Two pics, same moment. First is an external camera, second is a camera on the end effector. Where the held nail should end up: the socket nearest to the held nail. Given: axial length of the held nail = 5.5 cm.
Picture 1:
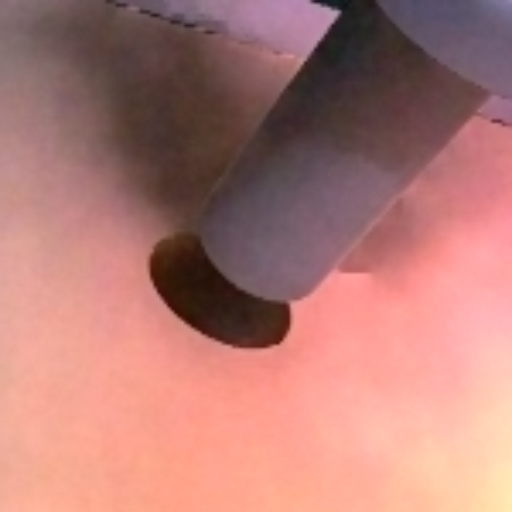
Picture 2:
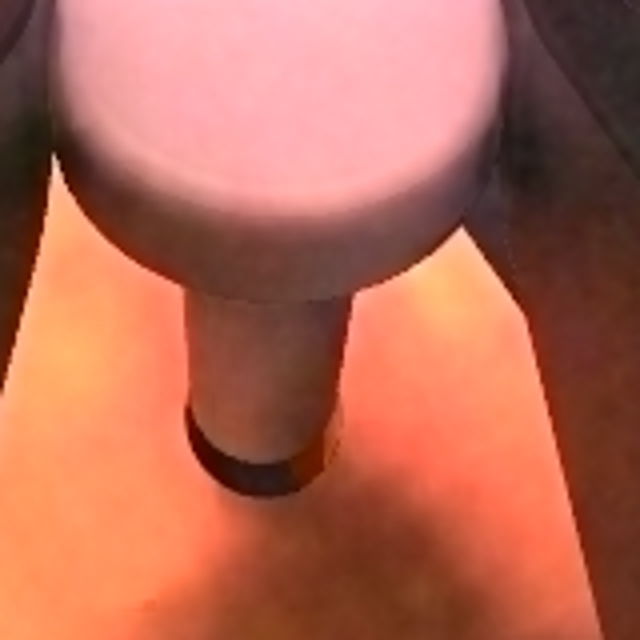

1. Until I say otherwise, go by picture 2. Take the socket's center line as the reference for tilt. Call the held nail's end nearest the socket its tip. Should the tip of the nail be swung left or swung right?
It should be swung left.
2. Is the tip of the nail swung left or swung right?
It's swung right.
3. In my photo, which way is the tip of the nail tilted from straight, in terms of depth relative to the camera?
Toward the camera
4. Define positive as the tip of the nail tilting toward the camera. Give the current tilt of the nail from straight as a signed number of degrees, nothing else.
7
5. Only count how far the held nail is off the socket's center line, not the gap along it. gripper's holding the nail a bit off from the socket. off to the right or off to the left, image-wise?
to the left
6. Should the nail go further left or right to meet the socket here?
right
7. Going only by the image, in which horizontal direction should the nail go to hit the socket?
Rightward
